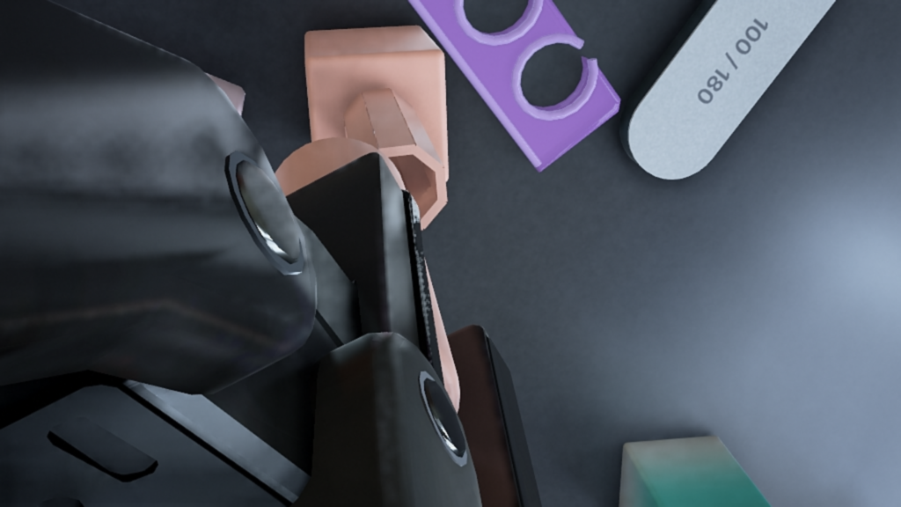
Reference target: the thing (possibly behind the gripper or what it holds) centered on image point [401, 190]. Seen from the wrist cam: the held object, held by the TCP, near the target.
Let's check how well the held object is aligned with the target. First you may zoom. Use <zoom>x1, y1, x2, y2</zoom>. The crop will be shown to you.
<zoom>200, 50, 540, 390</zoom>
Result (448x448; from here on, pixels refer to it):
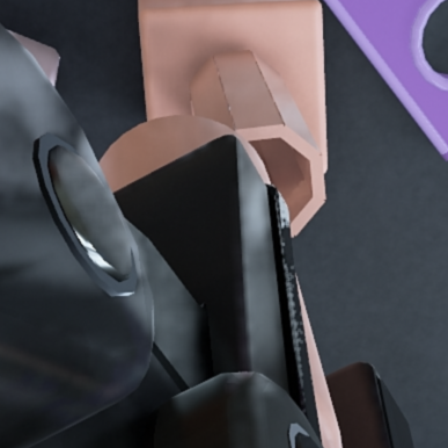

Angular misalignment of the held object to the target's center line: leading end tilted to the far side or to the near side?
Near side

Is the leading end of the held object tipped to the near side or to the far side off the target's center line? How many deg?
Near side, 6°
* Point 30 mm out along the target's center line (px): (298, 281)

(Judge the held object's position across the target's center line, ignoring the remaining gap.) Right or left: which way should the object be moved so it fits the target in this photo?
right

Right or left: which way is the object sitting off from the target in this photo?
left
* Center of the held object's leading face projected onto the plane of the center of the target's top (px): (177, 170)
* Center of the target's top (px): (265, 184)
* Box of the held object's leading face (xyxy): [89, 115, 270, 282]
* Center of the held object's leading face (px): (181, 201)
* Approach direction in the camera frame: [-0.14, -0.34, 0.93]
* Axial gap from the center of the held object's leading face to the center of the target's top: 11 mm

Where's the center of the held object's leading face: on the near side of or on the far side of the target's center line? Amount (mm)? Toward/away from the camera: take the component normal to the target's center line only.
Near side, 4 mm

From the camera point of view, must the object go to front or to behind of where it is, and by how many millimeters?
To behind, 4 mm
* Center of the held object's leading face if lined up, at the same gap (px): (276, 216)
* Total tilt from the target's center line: 6°
